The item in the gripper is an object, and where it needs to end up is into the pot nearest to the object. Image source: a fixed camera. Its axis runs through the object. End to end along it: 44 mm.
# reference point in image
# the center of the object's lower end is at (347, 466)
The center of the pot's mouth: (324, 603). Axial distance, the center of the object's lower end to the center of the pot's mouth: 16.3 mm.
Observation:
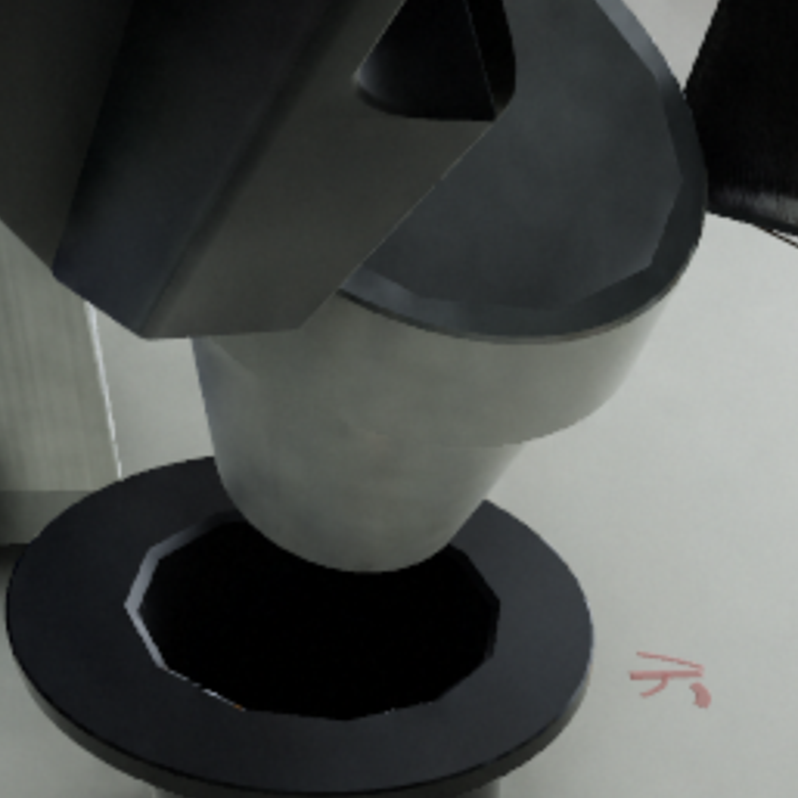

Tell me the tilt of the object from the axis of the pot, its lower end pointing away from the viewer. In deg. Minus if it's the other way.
26
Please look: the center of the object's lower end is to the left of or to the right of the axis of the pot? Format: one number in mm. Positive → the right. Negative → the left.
2.5
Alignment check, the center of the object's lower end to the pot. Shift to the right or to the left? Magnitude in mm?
Left, 2.5 mm
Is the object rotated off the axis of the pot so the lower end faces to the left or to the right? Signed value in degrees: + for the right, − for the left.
-7
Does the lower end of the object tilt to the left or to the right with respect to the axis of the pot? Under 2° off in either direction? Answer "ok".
Left
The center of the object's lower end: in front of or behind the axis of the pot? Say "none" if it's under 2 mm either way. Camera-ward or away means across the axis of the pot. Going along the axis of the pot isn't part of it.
none
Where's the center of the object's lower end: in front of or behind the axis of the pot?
In front
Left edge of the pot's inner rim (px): (135, 596)
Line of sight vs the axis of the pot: 51°
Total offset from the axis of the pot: 2.9 mm
